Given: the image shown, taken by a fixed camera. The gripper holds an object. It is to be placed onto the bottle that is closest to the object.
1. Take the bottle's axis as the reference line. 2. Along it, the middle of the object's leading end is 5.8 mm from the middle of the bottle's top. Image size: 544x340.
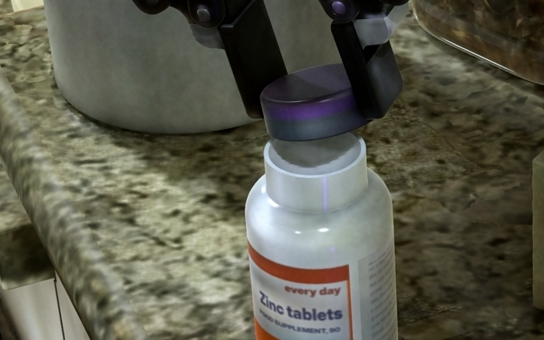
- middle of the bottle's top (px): x=314, y=149
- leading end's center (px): x=325, y=120
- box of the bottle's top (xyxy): [263, 123, 365, 177]
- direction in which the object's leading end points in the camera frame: [0.21, 0.92, 0.32]
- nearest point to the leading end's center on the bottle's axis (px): x=313, y=134
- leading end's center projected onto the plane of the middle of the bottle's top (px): x=326, y=135
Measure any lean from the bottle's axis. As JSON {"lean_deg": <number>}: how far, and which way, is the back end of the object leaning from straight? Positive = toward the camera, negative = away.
{"lean_deg": -13}
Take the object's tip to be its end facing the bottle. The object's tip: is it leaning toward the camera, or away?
toward
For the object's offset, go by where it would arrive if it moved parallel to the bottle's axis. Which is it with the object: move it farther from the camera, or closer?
Move it closer to the camera, 8.9 mm.
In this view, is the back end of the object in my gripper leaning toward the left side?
Yes
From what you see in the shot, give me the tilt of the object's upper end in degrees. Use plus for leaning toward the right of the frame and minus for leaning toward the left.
-8°
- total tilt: 16°
